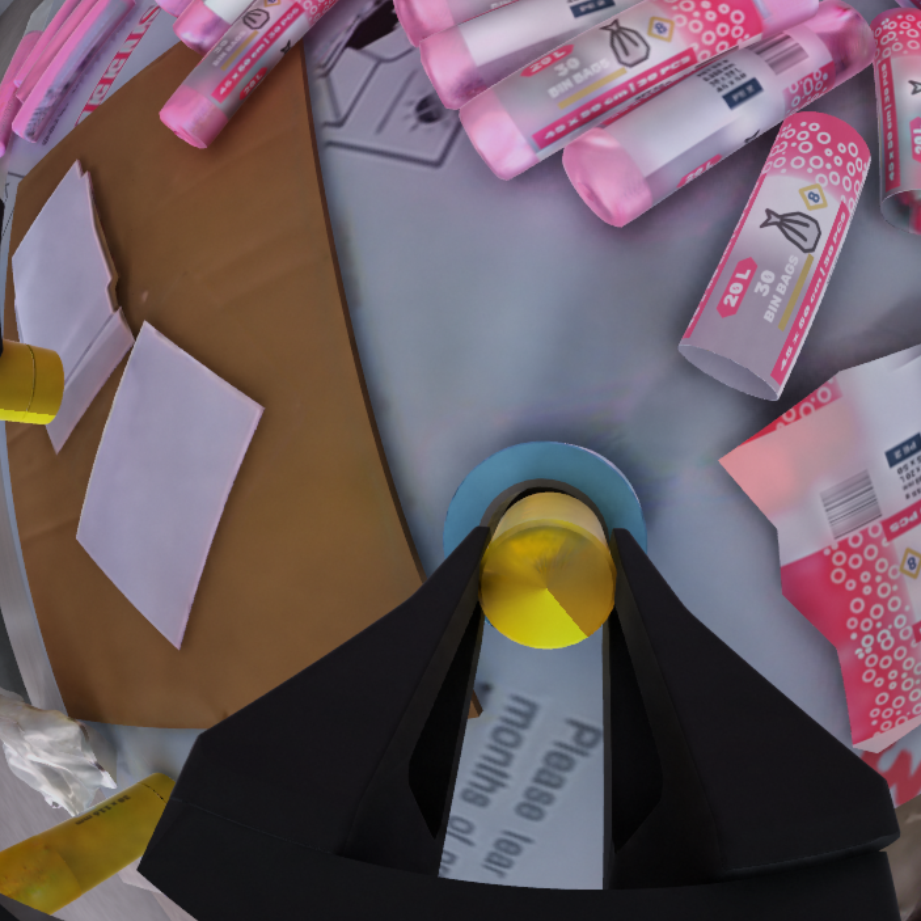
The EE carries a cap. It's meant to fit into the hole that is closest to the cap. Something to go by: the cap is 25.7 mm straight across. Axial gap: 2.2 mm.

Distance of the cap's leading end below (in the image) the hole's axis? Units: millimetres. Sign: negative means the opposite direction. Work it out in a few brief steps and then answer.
Leading end at (549, 546), hole at (542, 545)
Gap along the axis ≈ 2.2 mm
Pushed straight in, it lands at (550, 544)
Its miss has a component of 0.6 px up in the image
Scale that way ≈ 4.12 px/mm
Offset = 0.6 / 4.12 = 0.1 mm
So: -0.1

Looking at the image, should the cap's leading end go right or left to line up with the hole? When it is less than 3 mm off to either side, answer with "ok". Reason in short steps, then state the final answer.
Leading end at (549, 546), hole at (542, 545)
Gap along the axis ≈ 2.2 mm
Pushed straight in, it lands at (550, 544)
Its miss has a component of 8.5 px right
Scale that way ≈ 4.2 px/mm
Offset = 8.5 / 4.2 = 2.0 mm
So: ok

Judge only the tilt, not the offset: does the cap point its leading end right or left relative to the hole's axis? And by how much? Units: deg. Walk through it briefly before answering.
Leading end at (549, 546)
20 mm back along its center line: (547, 573)
If it were straight, that would be at (535, 562)
The difference has a component of 12.0 px right
At about 5.07 px/mm, that's 12.0 / 5.07 = 2.4 mm
Its rear end leans asin(2.4 / 20) = 7° that way, so its leading end points left
So: left, 7 degrees

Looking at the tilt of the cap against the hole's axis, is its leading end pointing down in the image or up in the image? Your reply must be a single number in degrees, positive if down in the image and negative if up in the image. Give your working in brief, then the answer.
Leading end at (549, 546)
20 mm back along its center line: (547, 573)
If it were straight, that would be at (535, 562)
The difference has a component of 10.1 px down in the image
At about 4.91 px/mm, that's 10.1 / 4.91 = 2.1 mm
Its rear end leans asin(2.1 / 20) = 6° that way, so its leading end points up in the image
So: -6
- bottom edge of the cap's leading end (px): (549, 597)
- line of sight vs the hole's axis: 13 degrees
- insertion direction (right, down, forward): [0.17, 0.14, 0.98]
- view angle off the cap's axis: 16 degrees
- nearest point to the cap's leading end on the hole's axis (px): (540, 546)
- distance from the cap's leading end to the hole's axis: 2.0 mm
